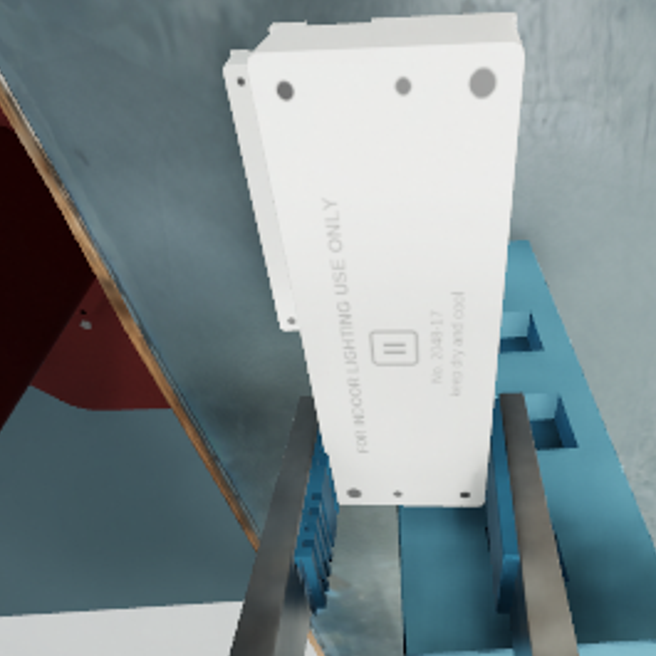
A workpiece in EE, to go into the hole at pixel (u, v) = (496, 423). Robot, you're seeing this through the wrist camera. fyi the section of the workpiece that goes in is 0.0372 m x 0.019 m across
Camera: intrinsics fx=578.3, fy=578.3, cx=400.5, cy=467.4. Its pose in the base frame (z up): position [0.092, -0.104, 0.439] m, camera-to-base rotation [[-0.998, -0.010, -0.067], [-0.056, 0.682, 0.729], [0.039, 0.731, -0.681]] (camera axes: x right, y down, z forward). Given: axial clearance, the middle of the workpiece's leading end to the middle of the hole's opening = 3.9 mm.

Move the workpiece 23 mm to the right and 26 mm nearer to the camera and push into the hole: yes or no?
No. That move goes the wrong way. Roll the workpiece 6 degrees anticlockwise, as seen from its back end. Move the workpiece 23 mm to the right and 26 mm further from the camera. Then slide it straight in.

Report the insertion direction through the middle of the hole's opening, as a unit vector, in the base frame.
[-0.10, 0.99, 0.00]

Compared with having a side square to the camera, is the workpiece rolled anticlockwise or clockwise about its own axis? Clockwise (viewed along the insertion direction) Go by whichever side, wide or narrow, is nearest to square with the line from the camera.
Clockwise

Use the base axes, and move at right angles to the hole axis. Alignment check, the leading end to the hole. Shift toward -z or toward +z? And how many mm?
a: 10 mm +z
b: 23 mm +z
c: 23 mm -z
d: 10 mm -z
c

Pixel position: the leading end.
[410, 477]

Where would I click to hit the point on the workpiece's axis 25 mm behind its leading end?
[406, 404]

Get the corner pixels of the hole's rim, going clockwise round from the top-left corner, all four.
[421, 401], [559, 392], [578, 447], [427, 457]

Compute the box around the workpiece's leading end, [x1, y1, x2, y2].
[335, 451, 483, 507]

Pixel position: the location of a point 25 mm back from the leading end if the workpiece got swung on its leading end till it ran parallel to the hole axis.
[406, 405]

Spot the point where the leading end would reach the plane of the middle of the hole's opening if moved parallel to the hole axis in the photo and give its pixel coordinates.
[411, 487]

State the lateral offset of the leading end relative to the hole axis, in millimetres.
35
